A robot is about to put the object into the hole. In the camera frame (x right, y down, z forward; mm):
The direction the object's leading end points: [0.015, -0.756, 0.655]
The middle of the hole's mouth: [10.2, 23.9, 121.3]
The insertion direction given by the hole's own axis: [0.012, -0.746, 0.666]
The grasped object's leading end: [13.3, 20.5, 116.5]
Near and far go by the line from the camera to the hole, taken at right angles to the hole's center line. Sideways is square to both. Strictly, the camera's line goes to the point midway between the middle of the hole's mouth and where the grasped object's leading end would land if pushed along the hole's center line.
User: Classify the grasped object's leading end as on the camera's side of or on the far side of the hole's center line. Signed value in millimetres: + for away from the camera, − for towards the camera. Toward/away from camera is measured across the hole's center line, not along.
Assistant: -6
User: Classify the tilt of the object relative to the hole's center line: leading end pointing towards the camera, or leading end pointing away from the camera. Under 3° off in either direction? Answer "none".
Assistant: none
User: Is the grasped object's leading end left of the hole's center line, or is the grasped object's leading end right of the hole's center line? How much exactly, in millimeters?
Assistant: 4 mm right
